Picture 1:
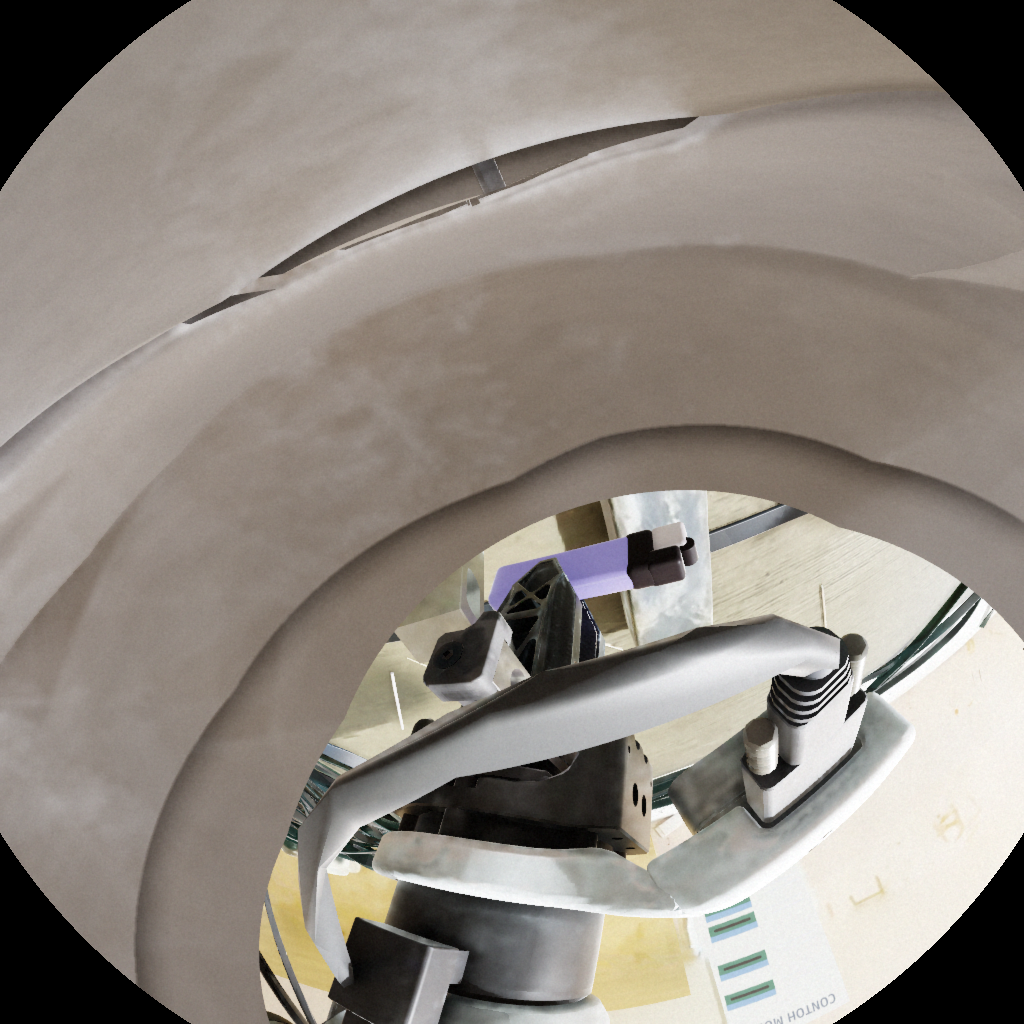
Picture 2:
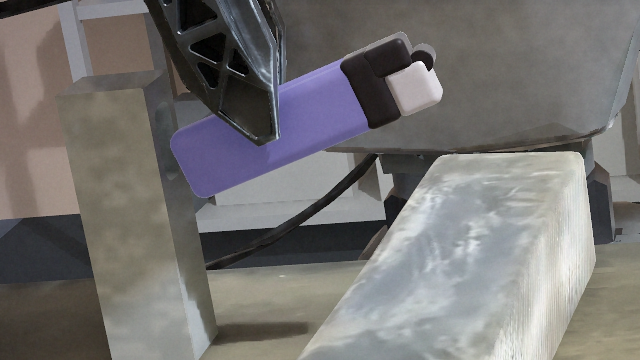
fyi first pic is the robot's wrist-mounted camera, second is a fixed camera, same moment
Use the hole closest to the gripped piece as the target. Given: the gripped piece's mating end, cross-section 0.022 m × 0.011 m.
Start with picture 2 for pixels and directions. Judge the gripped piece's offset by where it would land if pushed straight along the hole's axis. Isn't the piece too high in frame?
No
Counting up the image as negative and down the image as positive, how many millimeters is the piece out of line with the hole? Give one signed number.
+8.5 mm
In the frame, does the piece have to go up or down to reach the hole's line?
It has to go up in the frame.
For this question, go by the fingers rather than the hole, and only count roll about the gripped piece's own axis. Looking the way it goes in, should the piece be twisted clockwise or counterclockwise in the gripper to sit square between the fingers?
It should be twisted clockwise in the gripper.
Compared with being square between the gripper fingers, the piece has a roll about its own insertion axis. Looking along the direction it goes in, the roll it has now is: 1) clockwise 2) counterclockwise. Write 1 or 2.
2
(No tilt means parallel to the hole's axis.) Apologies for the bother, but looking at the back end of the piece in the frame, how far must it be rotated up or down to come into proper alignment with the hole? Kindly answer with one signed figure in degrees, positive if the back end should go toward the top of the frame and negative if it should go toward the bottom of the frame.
-18°
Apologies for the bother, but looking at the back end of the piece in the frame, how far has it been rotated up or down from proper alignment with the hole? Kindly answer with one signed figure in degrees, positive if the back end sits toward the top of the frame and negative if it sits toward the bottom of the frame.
+18°
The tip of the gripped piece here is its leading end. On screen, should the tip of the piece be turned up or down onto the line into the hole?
up
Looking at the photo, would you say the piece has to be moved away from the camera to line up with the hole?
Yes
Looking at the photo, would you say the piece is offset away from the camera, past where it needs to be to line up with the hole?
No
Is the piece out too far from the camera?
No
